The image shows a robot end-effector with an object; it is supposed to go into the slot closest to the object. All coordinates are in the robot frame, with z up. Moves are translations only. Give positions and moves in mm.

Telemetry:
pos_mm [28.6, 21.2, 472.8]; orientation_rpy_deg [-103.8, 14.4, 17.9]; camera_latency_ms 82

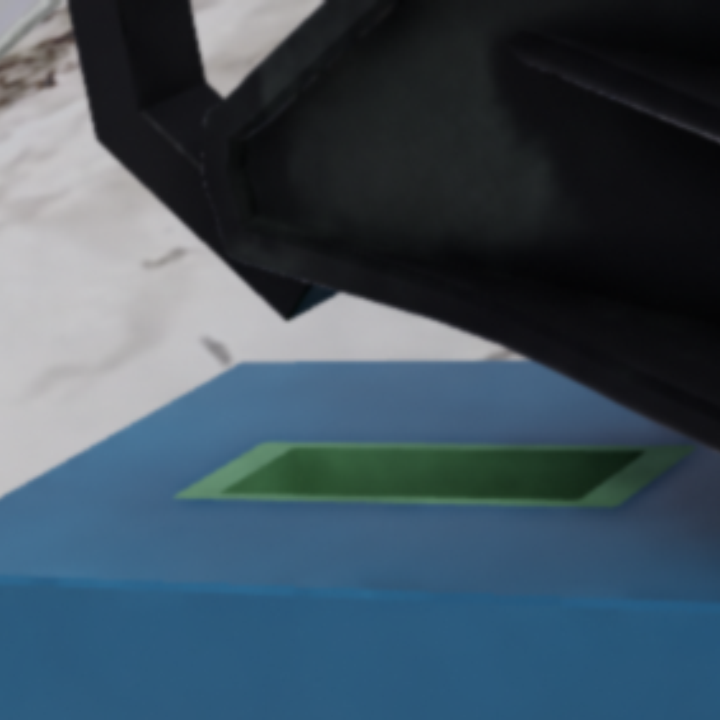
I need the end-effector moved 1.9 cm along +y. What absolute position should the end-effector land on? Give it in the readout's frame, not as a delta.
[28.6, 40.2, 472.8]
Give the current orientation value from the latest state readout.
[-103.8, 14.4, 17.9]
